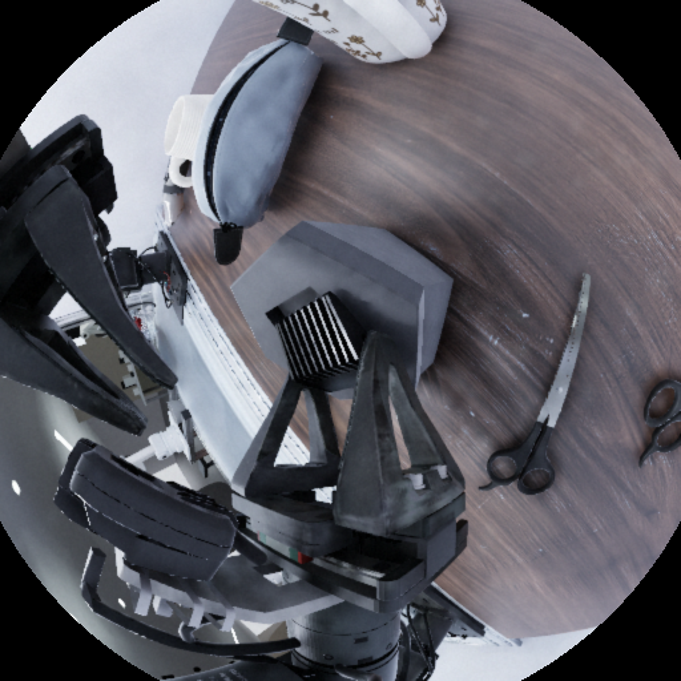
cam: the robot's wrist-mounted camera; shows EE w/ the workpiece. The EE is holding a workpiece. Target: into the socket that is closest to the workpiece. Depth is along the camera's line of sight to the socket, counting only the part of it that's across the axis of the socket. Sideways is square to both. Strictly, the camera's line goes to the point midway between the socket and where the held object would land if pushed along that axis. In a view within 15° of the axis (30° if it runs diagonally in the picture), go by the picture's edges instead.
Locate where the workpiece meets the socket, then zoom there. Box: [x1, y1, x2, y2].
[190, 180, 500, 490]
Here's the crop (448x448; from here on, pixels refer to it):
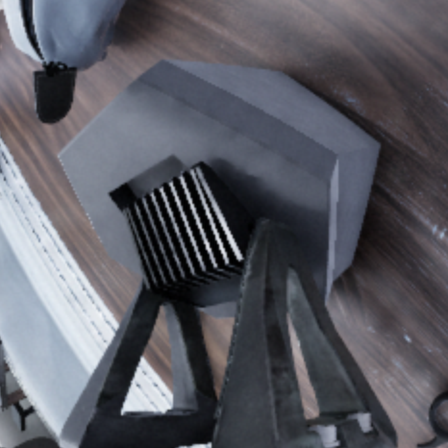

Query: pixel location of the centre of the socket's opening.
(185, 231)

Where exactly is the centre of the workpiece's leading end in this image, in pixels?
(209, 238)

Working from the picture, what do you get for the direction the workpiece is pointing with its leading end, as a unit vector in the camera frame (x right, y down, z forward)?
[0.36, -0.64, 0.68]

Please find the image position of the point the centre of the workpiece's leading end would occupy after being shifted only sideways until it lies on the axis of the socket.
(180, 240)

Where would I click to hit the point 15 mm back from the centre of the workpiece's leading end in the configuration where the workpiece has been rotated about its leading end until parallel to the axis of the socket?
(191, 270)

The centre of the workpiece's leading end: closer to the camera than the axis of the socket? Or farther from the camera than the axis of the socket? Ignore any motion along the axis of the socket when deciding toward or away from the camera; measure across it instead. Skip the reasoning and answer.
closer

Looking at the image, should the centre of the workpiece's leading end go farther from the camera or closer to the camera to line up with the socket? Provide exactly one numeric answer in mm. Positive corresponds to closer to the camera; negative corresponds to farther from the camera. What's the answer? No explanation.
-10.7

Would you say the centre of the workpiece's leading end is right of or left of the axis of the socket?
right

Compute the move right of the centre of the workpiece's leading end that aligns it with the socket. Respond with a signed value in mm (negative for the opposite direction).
-9.0

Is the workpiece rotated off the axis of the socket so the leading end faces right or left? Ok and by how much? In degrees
0°

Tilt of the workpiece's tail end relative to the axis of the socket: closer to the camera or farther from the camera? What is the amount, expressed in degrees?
closer, 6°

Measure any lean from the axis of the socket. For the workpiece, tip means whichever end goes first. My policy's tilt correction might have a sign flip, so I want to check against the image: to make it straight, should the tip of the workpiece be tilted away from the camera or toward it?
The tip should be tilted toward the camera.
